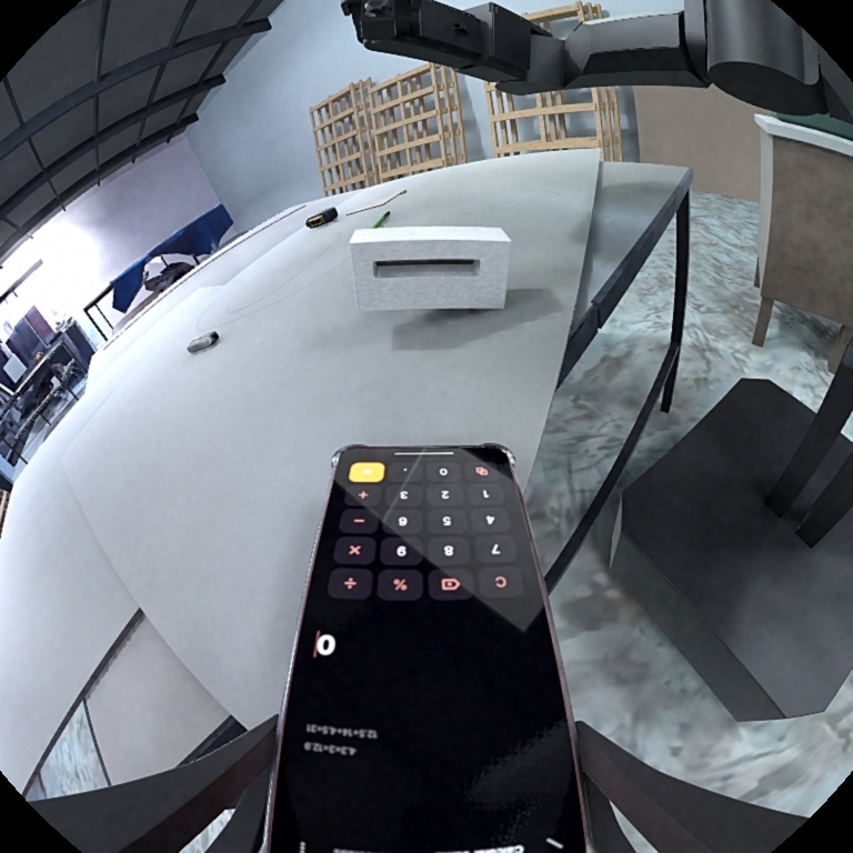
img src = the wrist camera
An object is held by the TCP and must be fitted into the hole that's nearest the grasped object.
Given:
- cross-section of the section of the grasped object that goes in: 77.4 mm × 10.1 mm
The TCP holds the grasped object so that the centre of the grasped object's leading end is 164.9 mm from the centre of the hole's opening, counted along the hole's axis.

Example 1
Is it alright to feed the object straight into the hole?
Not yet. Swing the object's tail end 10° to the far side, pivoting on its leading end. Shift the object 11.2 mm right and 18.2 mm to the near side. Then slide it straight in.
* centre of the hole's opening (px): (426, 268)
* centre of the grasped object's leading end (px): (423, 450)
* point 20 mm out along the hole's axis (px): (428, 277)
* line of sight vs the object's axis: 39°
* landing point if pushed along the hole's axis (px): (414, 290)
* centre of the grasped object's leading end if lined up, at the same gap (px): (447, 418)
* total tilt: 10°
